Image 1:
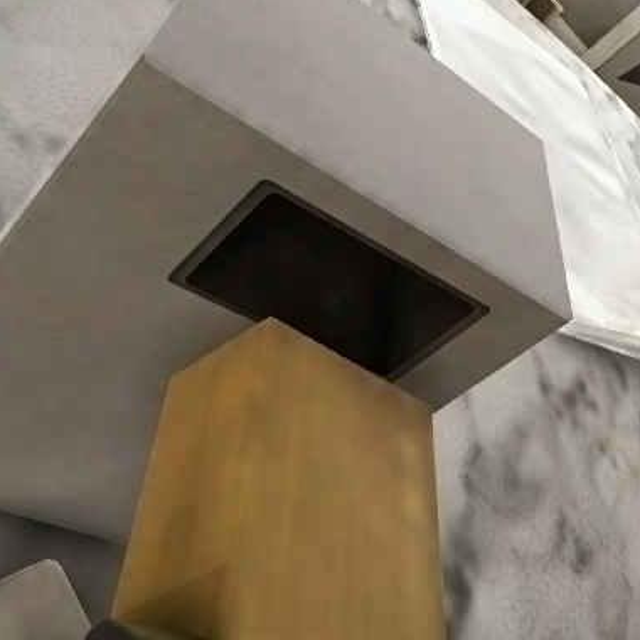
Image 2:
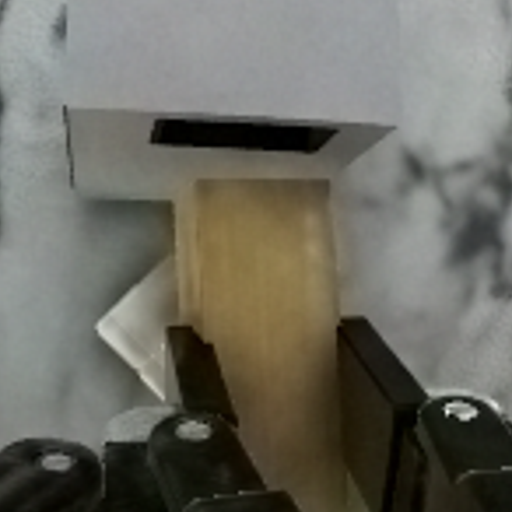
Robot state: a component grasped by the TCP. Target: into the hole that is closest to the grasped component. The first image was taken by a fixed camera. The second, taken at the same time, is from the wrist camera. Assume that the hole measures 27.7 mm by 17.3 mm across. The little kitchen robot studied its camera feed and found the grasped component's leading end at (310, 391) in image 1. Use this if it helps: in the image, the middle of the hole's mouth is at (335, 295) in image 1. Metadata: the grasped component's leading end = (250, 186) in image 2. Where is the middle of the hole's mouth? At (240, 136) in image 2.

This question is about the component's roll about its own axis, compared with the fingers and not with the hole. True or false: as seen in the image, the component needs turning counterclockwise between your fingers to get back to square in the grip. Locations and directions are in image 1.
True

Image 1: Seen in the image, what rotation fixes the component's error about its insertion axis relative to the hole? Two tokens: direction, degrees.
anticlockwise 10.4

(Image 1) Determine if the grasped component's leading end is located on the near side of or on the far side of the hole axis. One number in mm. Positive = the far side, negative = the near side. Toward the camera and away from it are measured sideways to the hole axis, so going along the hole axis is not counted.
8

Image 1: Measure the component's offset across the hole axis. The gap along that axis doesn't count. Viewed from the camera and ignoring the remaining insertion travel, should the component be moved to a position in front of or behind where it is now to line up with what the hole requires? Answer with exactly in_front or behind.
in_front

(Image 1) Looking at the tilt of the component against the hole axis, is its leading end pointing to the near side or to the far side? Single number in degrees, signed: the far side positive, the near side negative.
-1.4

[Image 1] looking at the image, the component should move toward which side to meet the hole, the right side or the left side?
the right side

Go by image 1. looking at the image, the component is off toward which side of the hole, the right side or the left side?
the left side

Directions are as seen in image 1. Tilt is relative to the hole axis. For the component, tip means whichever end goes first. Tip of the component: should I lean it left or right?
Right.

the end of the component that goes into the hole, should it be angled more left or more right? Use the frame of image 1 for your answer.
right
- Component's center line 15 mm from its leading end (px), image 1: (298, 533)
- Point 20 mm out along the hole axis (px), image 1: (308, 466)
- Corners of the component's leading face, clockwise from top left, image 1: (168, 375), (271, 312), (434, 405), (341, 453)
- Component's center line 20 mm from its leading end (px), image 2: (257, 298)
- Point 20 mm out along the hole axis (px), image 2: (238, 252)
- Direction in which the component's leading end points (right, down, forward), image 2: [-0.04, -0.99, 0.11]
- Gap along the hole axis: 7 mm
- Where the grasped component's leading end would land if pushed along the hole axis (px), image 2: (251, 146)
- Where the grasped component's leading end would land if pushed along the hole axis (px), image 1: (319, 337)

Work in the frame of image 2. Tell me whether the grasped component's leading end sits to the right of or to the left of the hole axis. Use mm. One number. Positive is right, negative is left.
2

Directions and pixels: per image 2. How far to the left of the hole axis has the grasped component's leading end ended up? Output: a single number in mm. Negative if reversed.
-2
